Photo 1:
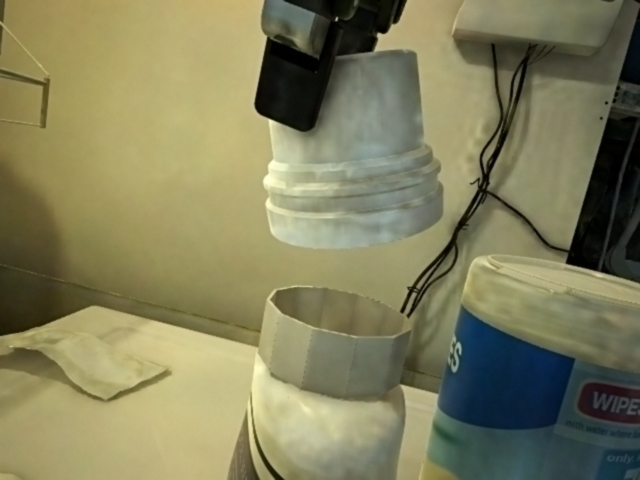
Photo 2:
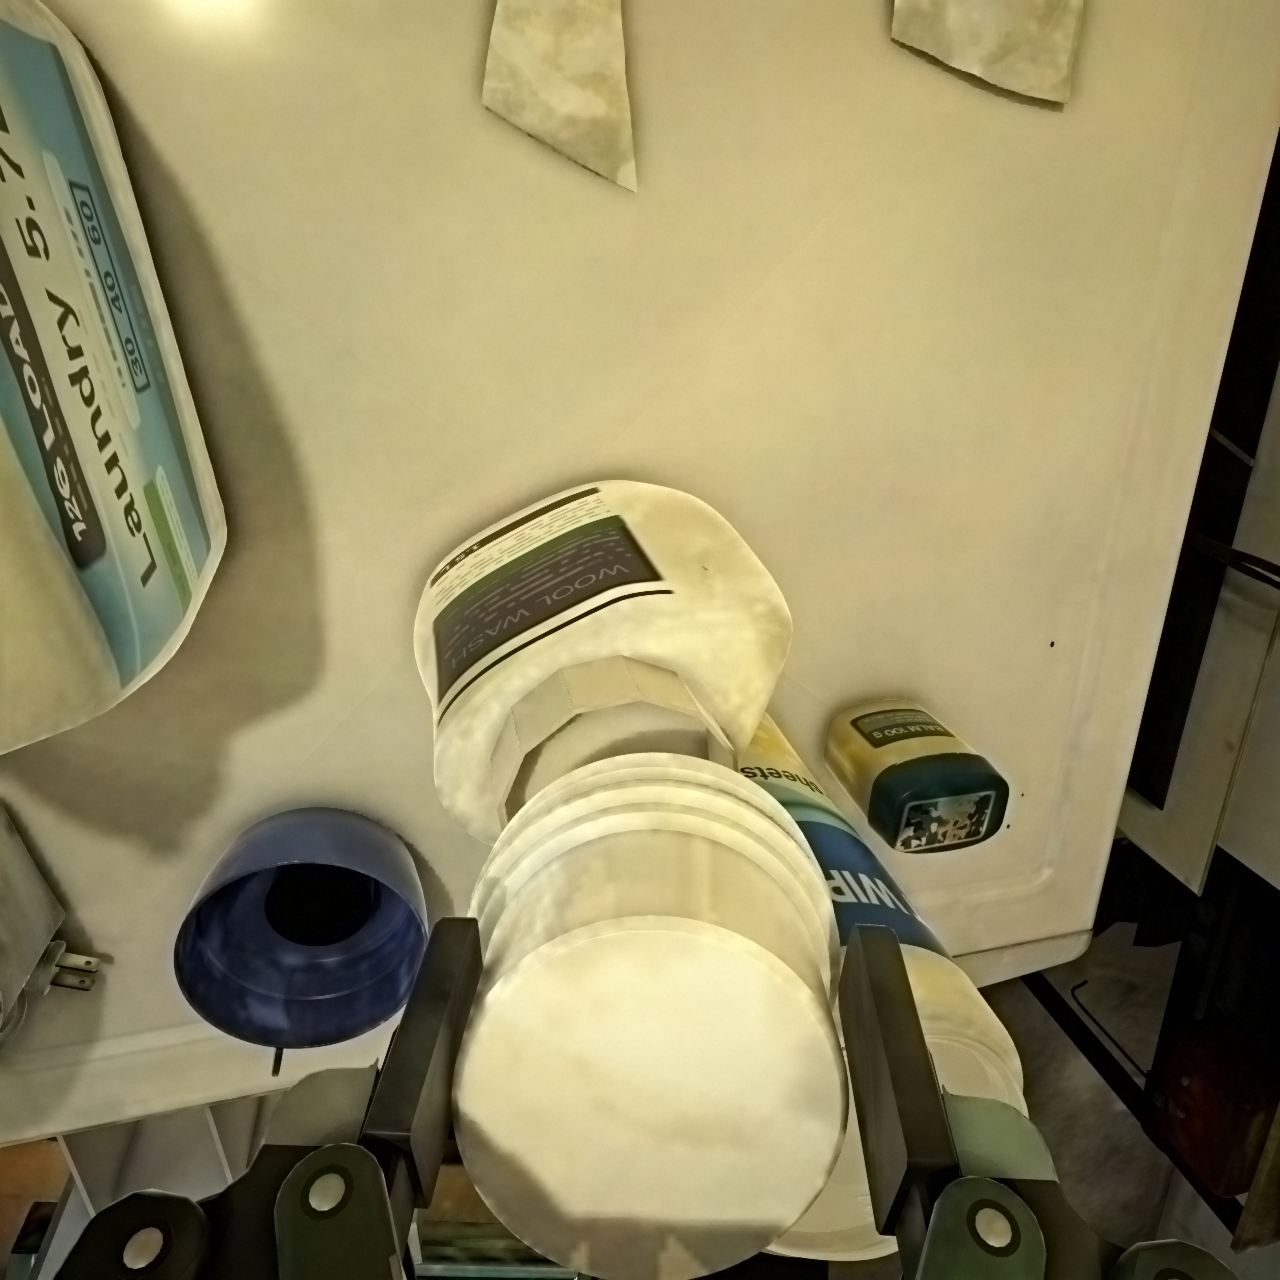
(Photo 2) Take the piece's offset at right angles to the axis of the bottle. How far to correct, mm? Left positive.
-2 mm
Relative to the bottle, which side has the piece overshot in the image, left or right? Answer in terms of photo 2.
Left
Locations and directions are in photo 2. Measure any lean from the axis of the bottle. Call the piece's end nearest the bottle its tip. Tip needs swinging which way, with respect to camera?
Toward the camera.
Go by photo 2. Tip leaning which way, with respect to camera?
Away from the camera.
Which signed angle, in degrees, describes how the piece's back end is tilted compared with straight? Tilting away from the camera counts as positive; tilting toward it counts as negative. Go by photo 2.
-18°
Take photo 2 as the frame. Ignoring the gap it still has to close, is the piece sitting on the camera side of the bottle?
Yes
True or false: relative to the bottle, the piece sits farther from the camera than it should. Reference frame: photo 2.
False
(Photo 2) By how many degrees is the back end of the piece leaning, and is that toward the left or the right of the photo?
8°, toward the left.
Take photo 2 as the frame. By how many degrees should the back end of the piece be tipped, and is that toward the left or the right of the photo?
8°, toward the right.
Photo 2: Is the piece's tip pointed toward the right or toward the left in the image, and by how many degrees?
Toward the right, 8°
